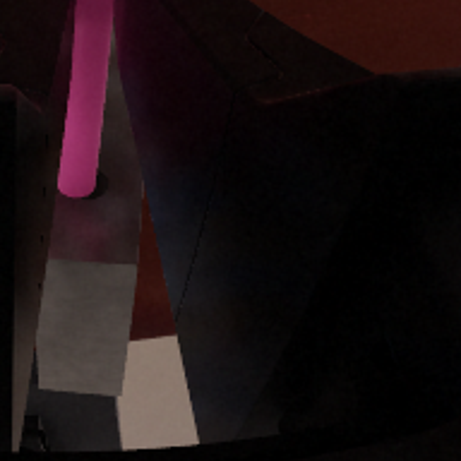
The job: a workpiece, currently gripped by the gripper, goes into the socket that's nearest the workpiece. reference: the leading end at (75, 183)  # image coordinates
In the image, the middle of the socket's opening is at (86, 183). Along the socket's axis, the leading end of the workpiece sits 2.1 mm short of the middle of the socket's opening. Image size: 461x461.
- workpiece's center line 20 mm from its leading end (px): (82, 105)
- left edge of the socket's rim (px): (64, 183)
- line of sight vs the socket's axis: 42.6 degrees
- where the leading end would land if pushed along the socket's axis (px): (75, 190)
